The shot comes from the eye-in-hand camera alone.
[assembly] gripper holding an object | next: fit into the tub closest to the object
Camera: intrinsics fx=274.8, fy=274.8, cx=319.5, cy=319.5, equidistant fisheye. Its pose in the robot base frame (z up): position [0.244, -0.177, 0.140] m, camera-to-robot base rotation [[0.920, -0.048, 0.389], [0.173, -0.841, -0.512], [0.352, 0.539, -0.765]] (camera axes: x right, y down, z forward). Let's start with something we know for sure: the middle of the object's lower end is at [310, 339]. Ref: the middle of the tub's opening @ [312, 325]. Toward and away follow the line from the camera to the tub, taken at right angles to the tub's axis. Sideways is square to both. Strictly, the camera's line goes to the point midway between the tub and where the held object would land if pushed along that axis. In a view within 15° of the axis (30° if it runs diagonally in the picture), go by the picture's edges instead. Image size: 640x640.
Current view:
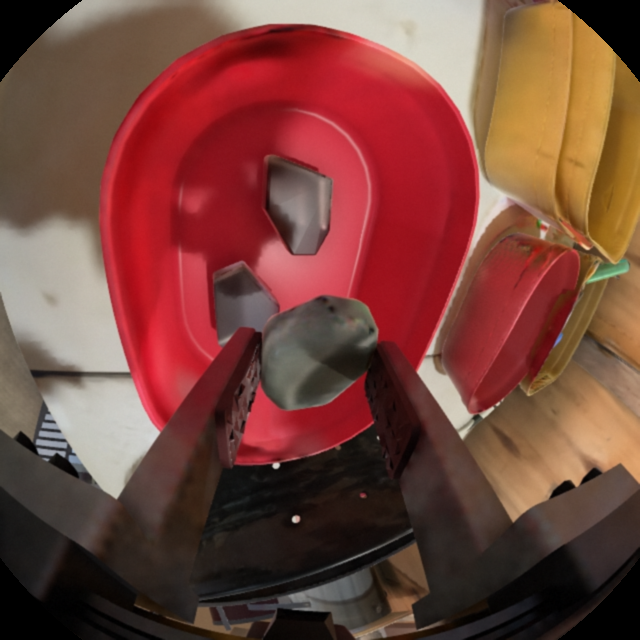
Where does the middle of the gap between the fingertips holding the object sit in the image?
[315, 361]
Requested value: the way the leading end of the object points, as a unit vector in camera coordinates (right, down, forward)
[-0.19, -0.71, 0.67]
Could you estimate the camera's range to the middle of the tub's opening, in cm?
9.8 cm
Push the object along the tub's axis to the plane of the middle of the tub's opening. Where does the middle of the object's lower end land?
[303, 328]
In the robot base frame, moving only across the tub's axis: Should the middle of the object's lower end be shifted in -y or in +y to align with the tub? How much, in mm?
+y, 1 mm
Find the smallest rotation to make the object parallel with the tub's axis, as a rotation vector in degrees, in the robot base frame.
[-13, 7, 0]
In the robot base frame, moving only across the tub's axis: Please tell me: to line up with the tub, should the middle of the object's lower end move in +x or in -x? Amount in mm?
+x, 3 mm
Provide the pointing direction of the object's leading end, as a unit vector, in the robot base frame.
[0.12, 0.22, -0.97]
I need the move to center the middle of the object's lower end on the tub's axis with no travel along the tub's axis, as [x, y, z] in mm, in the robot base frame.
[3.0, 1.1, 0.0]
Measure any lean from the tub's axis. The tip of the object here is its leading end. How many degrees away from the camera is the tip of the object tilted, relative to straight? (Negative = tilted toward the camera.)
-7.3°
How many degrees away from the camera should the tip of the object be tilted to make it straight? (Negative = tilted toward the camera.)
7.3°
